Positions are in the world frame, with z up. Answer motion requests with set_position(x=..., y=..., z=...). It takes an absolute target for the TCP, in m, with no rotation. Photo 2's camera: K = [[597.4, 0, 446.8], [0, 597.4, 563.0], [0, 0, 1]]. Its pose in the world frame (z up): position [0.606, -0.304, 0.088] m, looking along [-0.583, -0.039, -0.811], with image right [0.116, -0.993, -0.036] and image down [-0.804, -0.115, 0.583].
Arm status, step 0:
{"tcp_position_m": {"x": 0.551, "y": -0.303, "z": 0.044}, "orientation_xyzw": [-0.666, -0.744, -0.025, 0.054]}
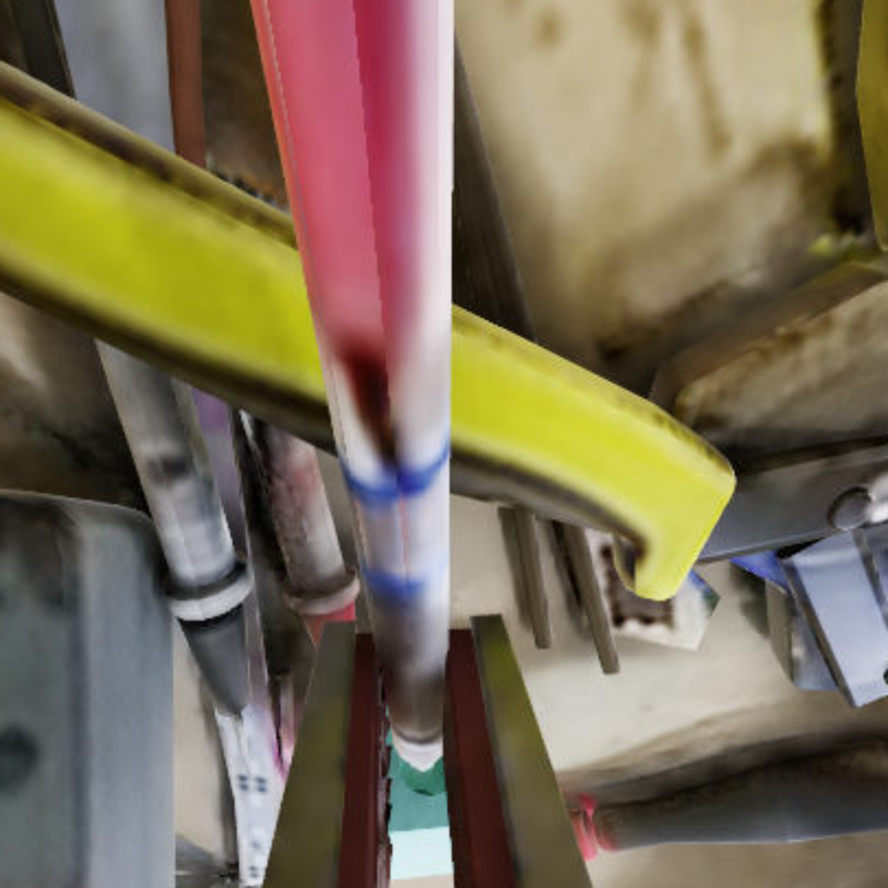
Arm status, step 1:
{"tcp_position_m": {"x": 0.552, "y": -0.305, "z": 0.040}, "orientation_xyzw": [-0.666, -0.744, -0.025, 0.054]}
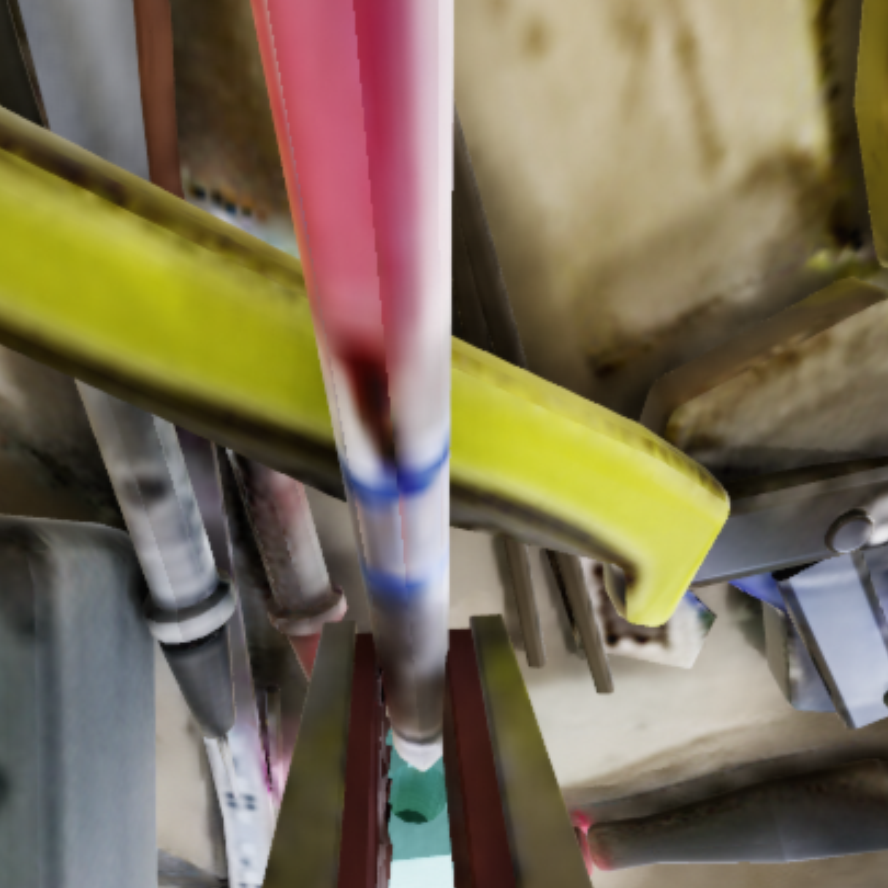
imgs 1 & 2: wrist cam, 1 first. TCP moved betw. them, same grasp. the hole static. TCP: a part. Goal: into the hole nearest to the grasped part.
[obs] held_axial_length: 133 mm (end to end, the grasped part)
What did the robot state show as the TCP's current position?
{"x": 0.552, "y": -0.305, "z": 0.040}
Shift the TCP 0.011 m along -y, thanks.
set_position(x=0.552, y=-0.316, z=0.040)
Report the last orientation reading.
[-0.666, -0.744, -0.025, 0.054]
